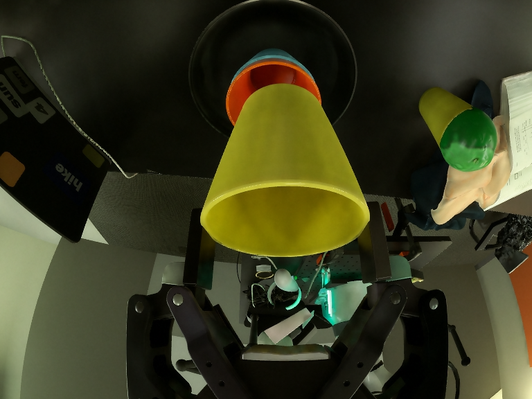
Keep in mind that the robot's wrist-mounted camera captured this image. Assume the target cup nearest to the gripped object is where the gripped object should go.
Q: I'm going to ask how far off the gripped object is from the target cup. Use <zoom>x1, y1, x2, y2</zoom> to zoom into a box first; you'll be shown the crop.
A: <zoom>170, 0, 480, 310</zoom>
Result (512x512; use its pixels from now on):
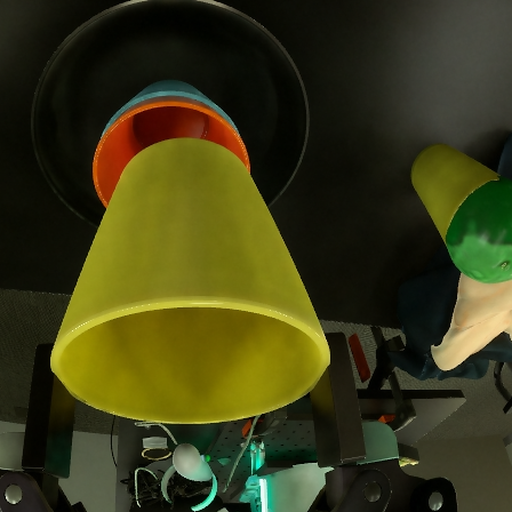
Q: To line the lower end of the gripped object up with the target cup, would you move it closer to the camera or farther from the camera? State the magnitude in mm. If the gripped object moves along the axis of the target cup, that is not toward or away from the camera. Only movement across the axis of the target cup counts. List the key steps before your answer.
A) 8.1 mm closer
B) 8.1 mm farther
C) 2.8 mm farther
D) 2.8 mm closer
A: Leading end at (185, 192), target cup at (171, 175)
Gap along the axis ≈ 32.4 mm
Pushed straight in, it lands at (183, 160)
Its miss has a component of 14.6 px closer to the camera
Scale that way ≈ 1.81 px/mm
Offset = 14.6 / 1.81 = 8.1 mm
So: B
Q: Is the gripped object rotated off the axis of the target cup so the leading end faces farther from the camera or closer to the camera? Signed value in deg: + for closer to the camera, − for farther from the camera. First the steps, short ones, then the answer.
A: If it were straight, the gripped object would be seen about 29° from end-on
It's seen about 38° from end-on
Its back end leans 38 - 29 = 9° farther from the camera, so its leading end points closer to the camera
So: 9
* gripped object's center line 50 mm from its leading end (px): (188, 288)
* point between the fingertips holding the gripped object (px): (189, 324)
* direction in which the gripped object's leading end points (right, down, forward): [0.02, -0.85, 0.52]
